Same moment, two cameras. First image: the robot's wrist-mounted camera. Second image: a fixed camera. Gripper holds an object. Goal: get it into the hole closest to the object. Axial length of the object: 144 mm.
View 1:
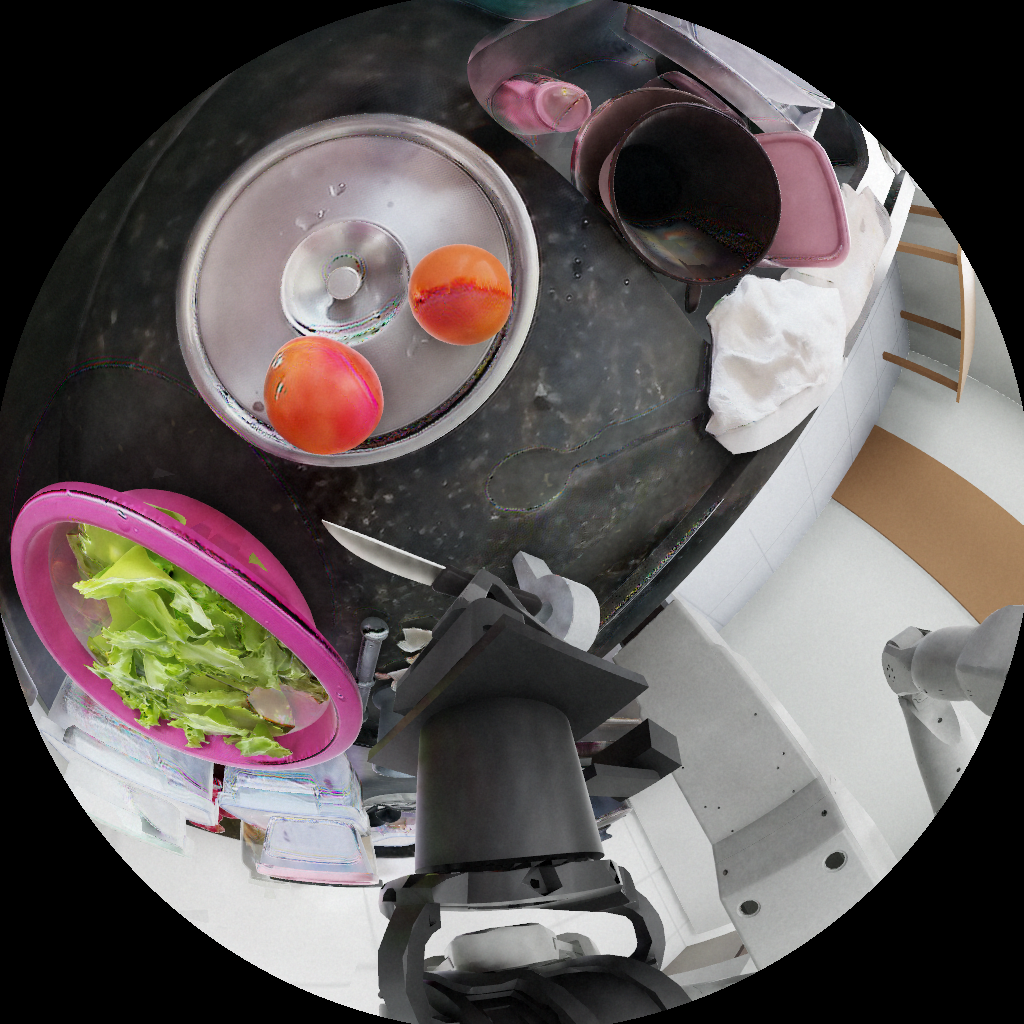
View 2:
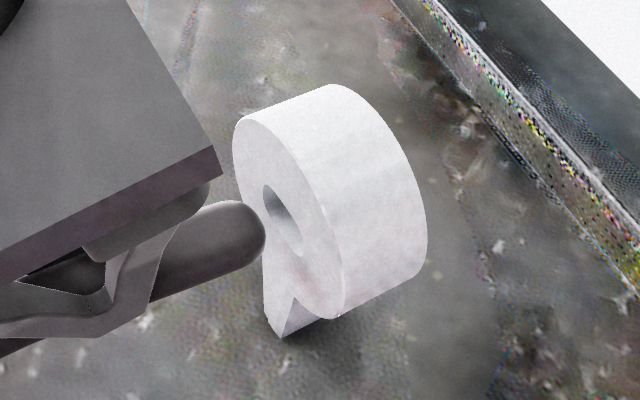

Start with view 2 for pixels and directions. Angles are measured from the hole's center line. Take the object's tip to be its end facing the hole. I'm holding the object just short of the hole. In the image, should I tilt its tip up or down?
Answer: Up

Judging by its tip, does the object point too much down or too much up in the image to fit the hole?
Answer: down

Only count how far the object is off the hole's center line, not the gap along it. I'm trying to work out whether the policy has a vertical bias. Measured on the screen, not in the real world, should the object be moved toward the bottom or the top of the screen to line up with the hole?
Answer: Bottom

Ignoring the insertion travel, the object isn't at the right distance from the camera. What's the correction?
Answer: Bring it closer to the camera.

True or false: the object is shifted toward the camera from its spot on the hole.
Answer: False
